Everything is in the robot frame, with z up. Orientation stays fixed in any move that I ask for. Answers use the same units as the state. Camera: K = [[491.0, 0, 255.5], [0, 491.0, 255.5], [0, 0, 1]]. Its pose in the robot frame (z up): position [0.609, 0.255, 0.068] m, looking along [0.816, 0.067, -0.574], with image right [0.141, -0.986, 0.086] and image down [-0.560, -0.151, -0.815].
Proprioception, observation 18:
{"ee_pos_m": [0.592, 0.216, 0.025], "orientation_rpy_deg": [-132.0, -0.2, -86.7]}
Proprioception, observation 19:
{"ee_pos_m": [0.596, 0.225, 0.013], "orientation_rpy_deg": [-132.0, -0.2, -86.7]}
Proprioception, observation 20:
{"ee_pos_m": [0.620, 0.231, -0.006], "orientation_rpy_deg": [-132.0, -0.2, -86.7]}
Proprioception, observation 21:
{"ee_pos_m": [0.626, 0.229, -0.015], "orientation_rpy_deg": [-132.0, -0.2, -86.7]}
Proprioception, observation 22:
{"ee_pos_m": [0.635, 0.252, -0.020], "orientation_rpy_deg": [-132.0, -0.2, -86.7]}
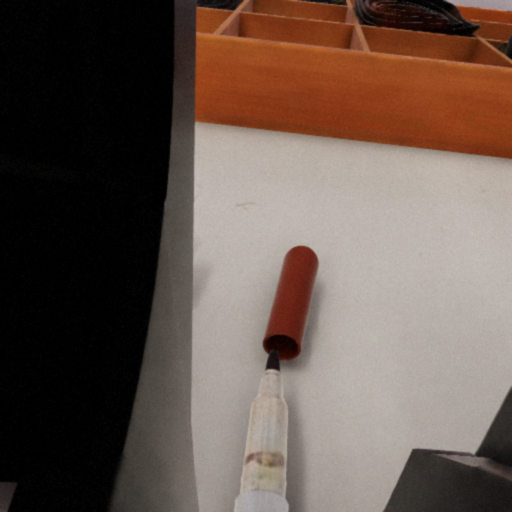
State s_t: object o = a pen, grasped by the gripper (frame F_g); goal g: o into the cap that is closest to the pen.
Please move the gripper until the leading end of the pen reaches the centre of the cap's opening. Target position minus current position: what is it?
[0.013, -0.002, -0.011]
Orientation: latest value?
[-132.0, -0.2, -86.7]
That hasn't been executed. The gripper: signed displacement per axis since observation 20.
[0.015, 0.021, -0.014]
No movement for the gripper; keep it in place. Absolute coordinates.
[0.635, 0.252, -0.020]
